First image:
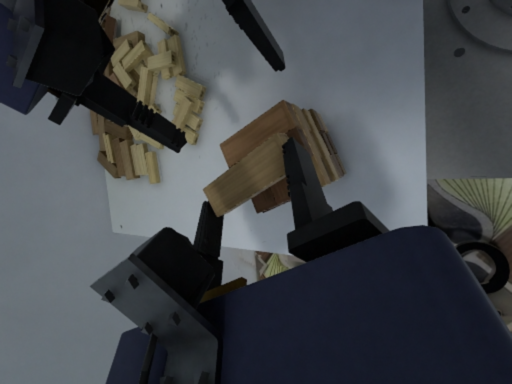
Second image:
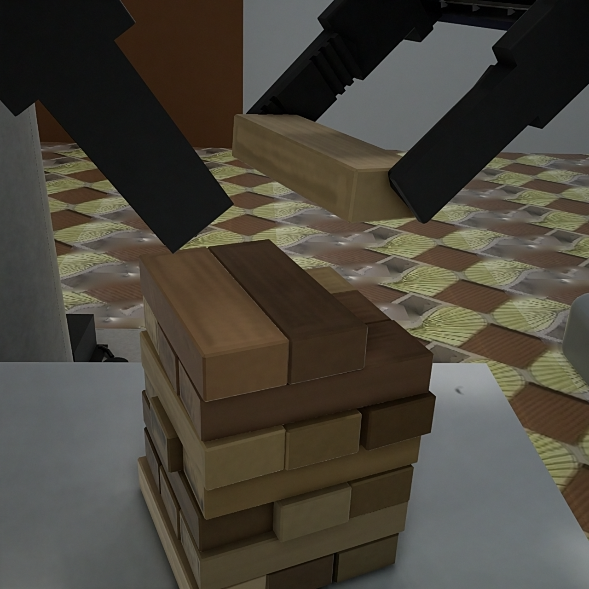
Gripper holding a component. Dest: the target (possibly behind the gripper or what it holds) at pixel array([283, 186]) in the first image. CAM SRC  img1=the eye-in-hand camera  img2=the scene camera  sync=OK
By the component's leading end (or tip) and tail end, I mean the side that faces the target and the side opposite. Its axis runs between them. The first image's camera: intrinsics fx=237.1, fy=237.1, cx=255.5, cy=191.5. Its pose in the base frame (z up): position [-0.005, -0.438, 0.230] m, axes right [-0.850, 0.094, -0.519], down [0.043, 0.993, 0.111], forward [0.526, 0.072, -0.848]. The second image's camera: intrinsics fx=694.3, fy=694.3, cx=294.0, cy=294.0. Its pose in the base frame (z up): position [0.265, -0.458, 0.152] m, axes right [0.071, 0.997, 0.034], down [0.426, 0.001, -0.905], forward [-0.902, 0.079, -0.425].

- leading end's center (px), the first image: [254, 177]
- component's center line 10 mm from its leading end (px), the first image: [246, 178]
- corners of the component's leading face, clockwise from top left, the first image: [214, 186], [285, 132], [304, 165], [228, 213]
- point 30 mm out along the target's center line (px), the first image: [264, 191]
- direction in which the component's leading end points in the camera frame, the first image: [0.50, -0.17, 0.85]
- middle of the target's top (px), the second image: [342, 309]
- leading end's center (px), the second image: [316, 184]
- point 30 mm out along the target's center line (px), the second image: [349, 216]
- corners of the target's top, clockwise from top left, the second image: [294, 299], [358, 289], [393, 319], [325, 331]
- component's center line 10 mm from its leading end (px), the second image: [320, 148]
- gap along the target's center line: 40 mm
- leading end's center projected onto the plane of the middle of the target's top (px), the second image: [309, 311]
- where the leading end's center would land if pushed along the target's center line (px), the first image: [280, 174]
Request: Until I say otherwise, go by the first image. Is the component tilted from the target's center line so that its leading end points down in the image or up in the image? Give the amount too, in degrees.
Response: 4° up
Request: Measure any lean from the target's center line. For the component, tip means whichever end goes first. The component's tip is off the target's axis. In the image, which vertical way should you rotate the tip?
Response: Down
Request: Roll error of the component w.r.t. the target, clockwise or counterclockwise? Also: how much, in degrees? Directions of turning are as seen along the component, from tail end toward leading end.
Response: 6° counterclockwise
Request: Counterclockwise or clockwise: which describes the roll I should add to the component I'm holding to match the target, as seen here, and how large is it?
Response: Clockwise, 6°.
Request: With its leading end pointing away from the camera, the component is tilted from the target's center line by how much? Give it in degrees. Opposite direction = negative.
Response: 1
